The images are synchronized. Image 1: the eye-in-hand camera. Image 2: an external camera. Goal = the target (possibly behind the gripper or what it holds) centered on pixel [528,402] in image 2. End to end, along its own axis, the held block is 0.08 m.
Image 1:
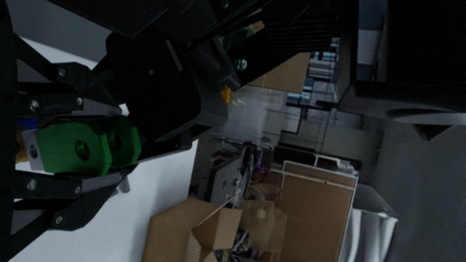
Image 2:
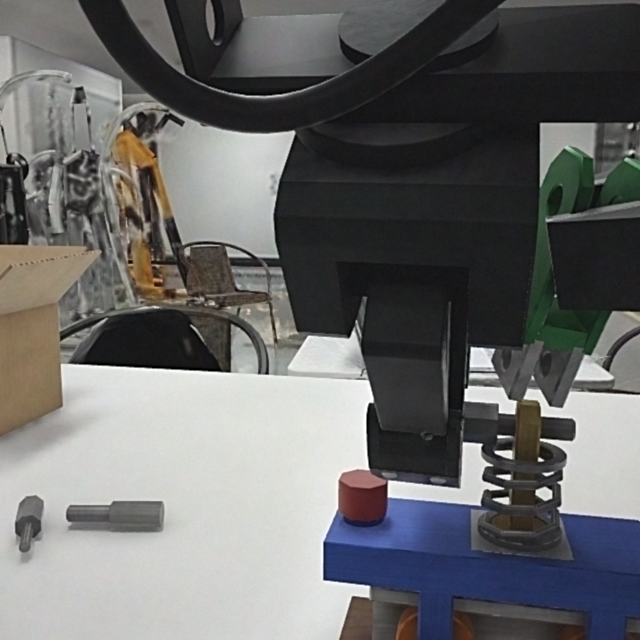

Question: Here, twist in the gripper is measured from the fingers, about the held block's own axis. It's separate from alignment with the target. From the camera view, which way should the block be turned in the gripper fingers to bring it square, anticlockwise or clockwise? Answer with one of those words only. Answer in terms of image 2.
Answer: clockwise
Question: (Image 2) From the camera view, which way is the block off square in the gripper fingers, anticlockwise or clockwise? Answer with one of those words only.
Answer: anticlockwise
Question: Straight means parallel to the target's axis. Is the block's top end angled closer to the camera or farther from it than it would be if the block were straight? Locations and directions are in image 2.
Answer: It's angled closer to the camera.
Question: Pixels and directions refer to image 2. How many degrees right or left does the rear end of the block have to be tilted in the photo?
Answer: 15.0° left.
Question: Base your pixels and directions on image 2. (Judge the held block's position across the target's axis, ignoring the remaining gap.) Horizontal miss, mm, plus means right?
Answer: -1.6 mm
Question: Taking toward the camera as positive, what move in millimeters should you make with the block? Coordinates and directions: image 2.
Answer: -3.5 mm
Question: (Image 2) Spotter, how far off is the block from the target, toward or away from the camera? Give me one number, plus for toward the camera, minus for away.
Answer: +3.5 mm
